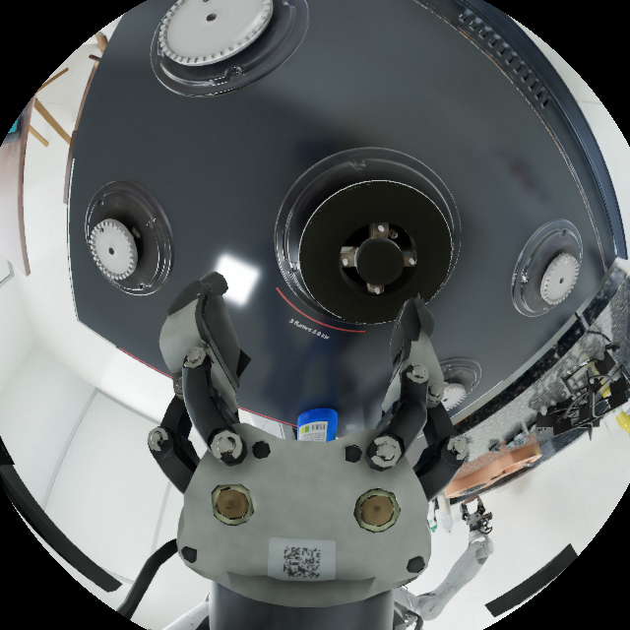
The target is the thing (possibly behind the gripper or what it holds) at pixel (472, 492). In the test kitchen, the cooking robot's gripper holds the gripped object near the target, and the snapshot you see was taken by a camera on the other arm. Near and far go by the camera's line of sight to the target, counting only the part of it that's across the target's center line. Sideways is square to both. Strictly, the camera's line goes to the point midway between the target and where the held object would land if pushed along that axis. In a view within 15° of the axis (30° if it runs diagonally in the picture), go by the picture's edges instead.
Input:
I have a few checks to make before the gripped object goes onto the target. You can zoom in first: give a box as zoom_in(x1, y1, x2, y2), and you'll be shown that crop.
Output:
zoom_in(410, 460, 510, 560)
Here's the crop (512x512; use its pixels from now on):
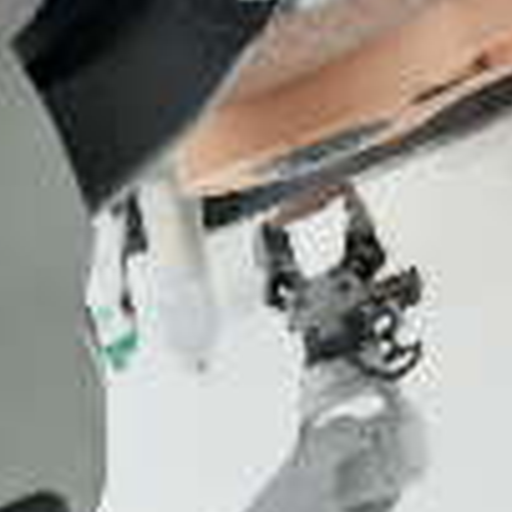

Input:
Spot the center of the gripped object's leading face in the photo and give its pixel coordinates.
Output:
[308, 202]

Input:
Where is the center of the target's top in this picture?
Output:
[320, 165]

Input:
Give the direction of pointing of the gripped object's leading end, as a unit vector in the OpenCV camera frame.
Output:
[-0.30, -0.71, 0.64]

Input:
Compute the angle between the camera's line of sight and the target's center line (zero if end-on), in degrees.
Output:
84 degrees

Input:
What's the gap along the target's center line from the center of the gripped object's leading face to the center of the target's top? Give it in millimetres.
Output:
Hard to tell from this far: roughly 3 to 129 mm. A closer look would settle it.

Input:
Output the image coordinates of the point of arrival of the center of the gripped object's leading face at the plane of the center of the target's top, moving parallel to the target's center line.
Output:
[302, 171]

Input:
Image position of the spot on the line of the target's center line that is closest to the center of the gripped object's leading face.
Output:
[327, 196]

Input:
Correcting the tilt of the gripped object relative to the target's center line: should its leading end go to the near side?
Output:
no

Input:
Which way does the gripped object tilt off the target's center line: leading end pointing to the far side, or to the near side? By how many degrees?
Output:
near side, 20 degrees

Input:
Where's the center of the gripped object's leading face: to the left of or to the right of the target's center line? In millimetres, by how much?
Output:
Can't tell exactly from this view: probably between 33.0 mm left and 14.0 mm left. A closer look or another angle would help.

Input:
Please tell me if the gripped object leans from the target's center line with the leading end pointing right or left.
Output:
left

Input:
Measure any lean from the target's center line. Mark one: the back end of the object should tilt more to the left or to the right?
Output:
left
